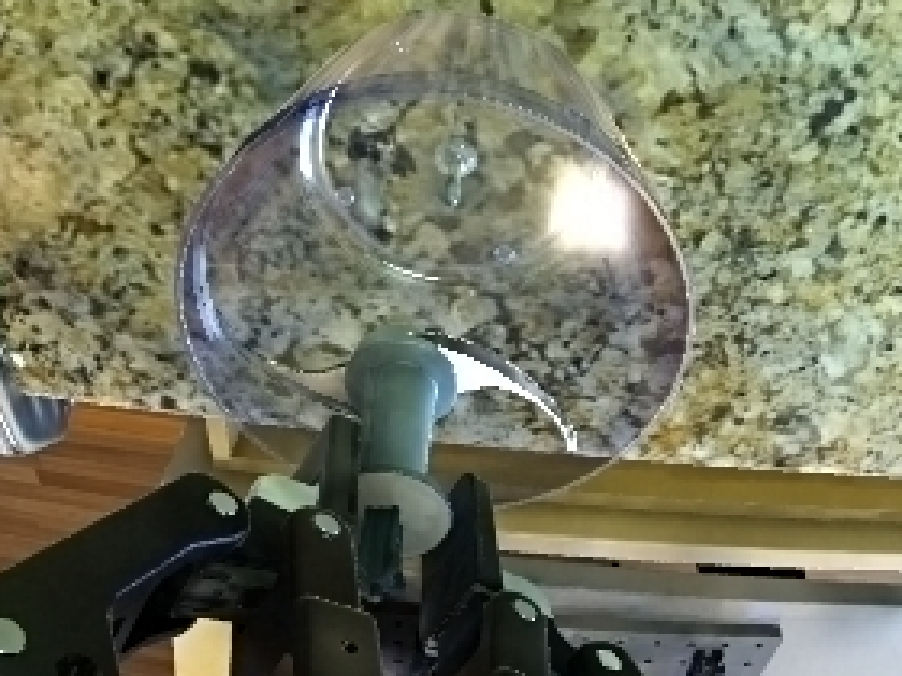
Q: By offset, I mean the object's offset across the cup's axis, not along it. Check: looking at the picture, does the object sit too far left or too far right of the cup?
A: Too far left
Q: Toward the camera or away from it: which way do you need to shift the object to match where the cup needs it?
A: Toward
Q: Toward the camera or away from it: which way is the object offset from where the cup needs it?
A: Away
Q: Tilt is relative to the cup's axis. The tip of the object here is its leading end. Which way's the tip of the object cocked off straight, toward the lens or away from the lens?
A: Away
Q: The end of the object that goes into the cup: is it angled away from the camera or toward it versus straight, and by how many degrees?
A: Away from the camera, 6°
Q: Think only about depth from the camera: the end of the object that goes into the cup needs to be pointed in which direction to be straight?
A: Toward the camera
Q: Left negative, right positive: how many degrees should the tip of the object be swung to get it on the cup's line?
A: 3°
